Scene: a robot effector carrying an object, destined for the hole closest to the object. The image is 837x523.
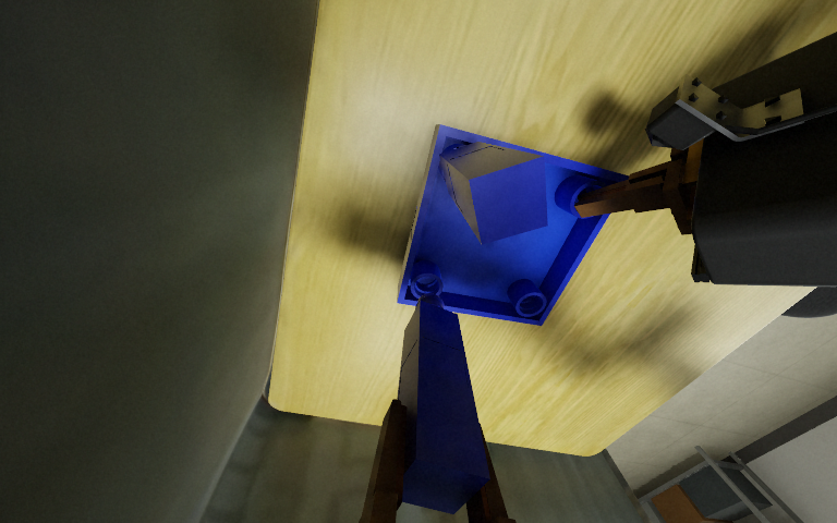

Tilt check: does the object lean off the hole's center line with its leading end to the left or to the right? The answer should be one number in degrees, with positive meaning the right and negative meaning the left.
3
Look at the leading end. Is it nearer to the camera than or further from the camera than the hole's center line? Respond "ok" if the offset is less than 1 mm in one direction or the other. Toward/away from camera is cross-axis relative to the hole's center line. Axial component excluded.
Nearer
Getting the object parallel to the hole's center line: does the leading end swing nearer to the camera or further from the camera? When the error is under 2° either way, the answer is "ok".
Nearer
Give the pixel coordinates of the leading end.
x=429, y=303
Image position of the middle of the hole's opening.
x=426, y=287
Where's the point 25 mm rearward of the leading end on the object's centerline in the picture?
x=430, y=322
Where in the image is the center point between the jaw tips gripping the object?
x=432, y=421
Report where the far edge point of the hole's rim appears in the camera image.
x=428, y=297
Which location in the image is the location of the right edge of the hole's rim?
x=439, y=285
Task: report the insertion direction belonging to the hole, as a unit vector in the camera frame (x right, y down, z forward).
[-0.05, -0.48, 0.88]
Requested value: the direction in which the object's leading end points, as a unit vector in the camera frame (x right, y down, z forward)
[0.02, -0.42, 0.91]
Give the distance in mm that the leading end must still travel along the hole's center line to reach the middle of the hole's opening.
35 mm
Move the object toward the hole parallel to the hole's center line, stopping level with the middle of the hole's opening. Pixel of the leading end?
x=426, y=280
